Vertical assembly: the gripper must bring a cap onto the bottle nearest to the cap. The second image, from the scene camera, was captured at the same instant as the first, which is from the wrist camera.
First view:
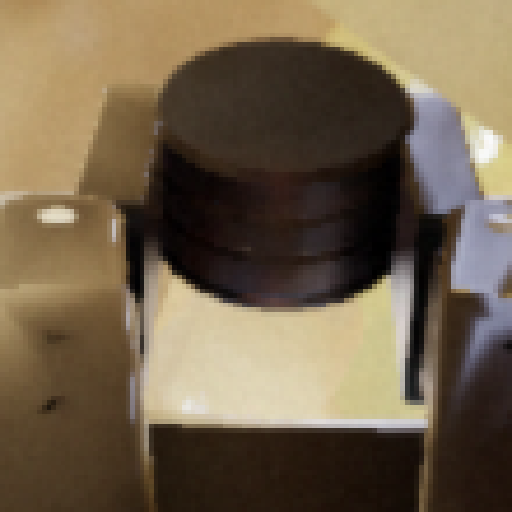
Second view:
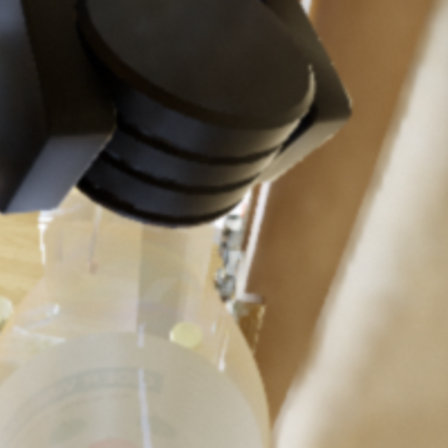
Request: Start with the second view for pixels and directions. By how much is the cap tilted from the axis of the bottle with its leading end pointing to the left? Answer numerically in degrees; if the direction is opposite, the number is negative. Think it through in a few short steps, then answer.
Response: Leading end at (147,135)
10 mm back along its center line: (176,79)
If it were straight, that would be at (151,70)
The difference has a component of 25.2 px to the right
At about 8.33 px/mm, that's 25.2 / 8.33 = 3.0 mm
Its upper end leans asin(3.0 / 10) = 17° that way, so its leading end points to the left
=> 17
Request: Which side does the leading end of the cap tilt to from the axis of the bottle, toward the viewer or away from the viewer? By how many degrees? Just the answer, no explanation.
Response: away, 5°
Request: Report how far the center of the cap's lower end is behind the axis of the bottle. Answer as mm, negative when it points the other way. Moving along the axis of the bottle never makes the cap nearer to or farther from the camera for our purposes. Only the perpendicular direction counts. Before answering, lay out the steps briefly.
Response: The second view: leading end at (147,135), bottle at (127,217)
The first view: leading end at (279,231), bottle at (267,306)
Let g be the gap along the axis, d the offset away from the second view's camera, and s the offset to the right in the second view
s ≈ 2.1 mm
In the second view it looks 10.7 mm out along the axis: 0.7 g + 0.71 d - 0.01 s = 10.7
In the first view it looks 8.6 mm out along the axis: 0.64 g - 0.76 d + 0.15 s = 8.6
Solving: g = 14.2 mm, d = 1.1 mm
=> 1.1
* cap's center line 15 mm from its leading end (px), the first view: (283,124)
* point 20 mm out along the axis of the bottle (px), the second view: (132,103)
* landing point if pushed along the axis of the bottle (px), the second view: (142,213)
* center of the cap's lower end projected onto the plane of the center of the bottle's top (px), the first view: (249,302)
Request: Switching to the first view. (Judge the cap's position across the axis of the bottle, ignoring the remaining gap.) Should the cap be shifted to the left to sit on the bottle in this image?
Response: No
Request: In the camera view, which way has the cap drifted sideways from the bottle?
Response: To the left
